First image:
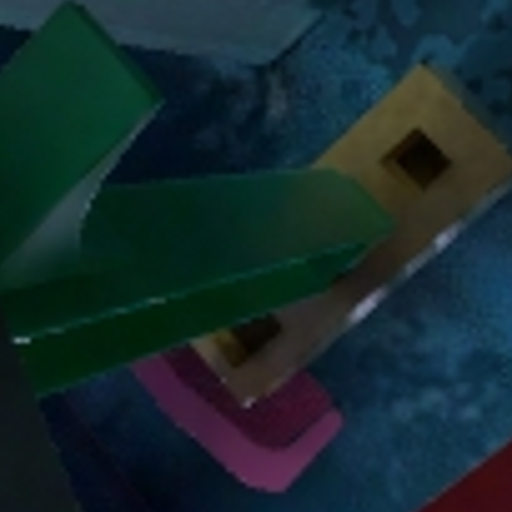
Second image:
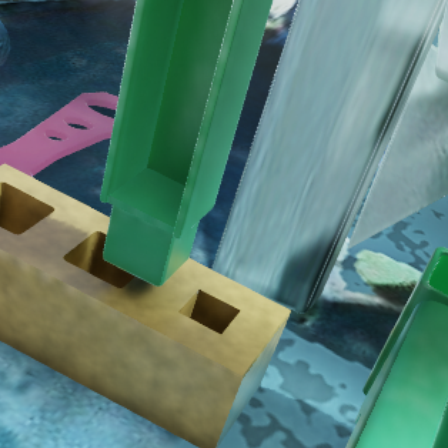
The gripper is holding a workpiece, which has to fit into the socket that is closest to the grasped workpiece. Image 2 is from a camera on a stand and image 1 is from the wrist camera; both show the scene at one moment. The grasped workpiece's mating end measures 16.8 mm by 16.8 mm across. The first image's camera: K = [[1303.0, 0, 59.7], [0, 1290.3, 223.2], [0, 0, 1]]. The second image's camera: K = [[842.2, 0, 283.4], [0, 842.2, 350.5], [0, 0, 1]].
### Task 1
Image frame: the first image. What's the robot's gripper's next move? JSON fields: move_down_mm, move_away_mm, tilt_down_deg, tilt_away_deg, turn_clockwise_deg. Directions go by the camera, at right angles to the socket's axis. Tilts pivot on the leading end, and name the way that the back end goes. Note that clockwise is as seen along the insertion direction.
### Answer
{"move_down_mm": 4.3, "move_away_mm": 9.3, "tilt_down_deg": -1, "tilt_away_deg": -1, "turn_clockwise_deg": 0}
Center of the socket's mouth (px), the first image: (323, 246)
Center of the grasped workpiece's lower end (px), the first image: (349, 222)
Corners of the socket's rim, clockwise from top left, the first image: (274, 242), (325, 195), (373, 249), (321, 296)
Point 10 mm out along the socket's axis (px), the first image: (310, 249)
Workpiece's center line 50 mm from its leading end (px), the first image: (278, 238)
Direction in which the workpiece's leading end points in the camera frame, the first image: [0.48, -0.07, 0.87]
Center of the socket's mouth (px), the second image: (108, 258)
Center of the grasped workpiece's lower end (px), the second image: (146, 260)
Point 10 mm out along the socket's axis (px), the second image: (115, 227)
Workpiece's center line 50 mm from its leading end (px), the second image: (190, 75)
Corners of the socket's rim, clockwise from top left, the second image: (60, 258), (97, 229), (154, 259), (120, 289)
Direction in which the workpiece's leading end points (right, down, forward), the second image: [-0.29, 0.72, 0.63]
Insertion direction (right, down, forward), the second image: [-0.31, 0.72, 0.62]
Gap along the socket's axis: 5.8 mm
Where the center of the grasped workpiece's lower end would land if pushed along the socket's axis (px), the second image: (141, 278)
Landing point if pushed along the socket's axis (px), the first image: (356, 221)

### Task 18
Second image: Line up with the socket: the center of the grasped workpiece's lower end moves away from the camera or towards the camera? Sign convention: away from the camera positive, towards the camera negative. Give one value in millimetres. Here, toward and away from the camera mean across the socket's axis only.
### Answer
4.6

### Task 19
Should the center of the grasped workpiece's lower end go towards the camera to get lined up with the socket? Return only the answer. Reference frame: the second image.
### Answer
No
